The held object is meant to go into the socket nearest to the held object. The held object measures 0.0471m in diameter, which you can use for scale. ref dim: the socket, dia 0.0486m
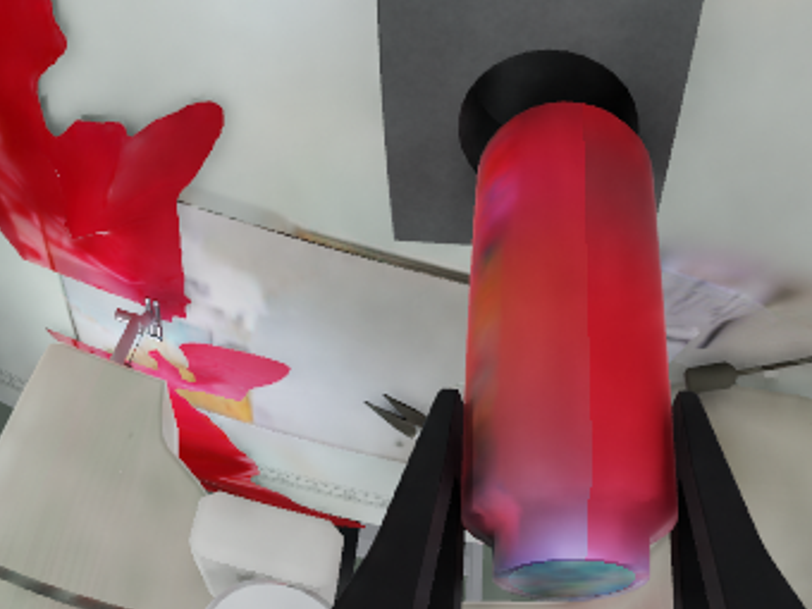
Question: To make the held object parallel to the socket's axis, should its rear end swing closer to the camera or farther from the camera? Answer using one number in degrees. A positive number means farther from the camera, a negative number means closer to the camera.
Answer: 0
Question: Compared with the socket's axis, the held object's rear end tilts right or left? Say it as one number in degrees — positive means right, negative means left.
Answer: -1
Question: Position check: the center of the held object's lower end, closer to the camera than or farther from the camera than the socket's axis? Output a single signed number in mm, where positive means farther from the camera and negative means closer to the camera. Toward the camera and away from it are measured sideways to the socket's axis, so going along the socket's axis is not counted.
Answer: 10.9
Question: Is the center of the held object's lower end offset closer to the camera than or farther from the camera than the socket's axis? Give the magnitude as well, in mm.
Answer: 10.9 mm farther
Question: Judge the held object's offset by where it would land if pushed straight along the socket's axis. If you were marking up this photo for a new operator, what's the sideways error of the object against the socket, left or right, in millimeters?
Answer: Right, 4.4 mm
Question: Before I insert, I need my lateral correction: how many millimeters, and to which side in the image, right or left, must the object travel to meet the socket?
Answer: 4.4 mm, left
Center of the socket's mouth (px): (548, 132)
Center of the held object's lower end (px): (565, 172)
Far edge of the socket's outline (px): (549, 203)
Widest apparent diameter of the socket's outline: 181 px
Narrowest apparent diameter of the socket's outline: 153 px
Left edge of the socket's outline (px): (458, 133)
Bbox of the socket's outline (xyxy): [458, 49, 639, 203]
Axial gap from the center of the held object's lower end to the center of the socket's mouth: 3.2 mm
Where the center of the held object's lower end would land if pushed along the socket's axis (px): (565, 165)
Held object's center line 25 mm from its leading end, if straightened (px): (566, 231)
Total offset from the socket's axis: 11.8 mm
